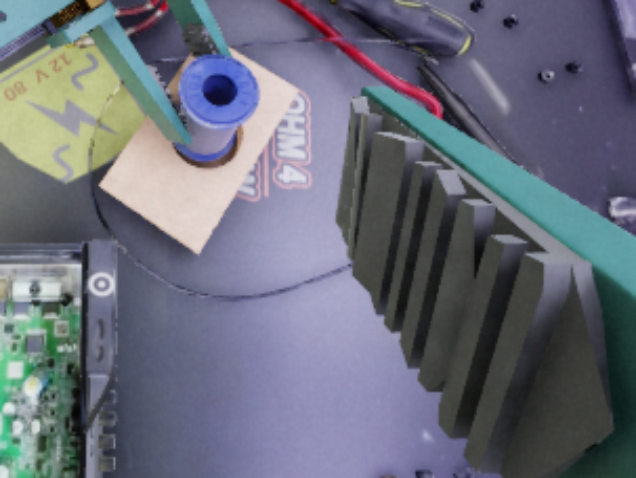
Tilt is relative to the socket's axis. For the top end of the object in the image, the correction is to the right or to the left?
left

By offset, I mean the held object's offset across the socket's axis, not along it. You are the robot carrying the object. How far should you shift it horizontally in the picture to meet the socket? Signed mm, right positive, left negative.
+2.6 mm

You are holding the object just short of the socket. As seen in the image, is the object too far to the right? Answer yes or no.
No

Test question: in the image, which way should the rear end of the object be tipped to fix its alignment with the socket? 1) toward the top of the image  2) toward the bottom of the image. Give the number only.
2
